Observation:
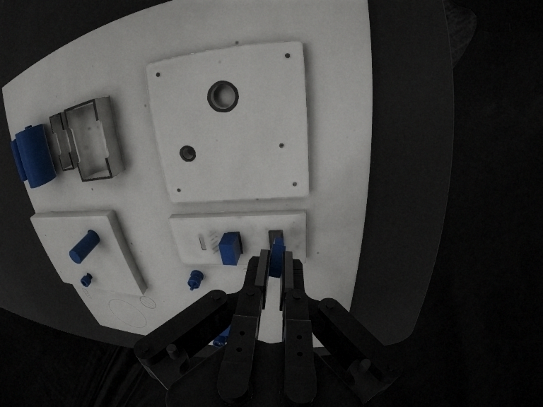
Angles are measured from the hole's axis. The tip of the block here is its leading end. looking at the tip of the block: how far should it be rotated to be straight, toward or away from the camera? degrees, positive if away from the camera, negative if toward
+5°
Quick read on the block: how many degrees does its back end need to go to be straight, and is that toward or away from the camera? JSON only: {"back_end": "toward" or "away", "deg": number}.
{"back_end": "toward", "deg": 5}
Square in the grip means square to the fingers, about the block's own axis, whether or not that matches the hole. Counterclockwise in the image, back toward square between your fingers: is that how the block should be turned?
Yes
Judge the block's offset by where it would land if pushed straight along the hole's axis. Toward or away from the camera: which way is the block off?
Toward the camera
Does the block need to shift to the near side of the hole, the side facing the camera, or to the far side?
far
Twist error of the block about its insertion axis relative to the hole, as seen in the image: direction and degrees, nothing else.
clockwise 16°
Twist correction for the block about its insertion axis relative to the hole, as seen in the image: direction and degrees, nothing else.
counterclockwise 16°
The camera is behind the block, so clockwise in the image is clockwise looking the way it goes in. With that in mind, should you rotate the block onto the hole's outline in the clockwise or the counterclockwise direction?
Rotate it in the counterclockwise direction.
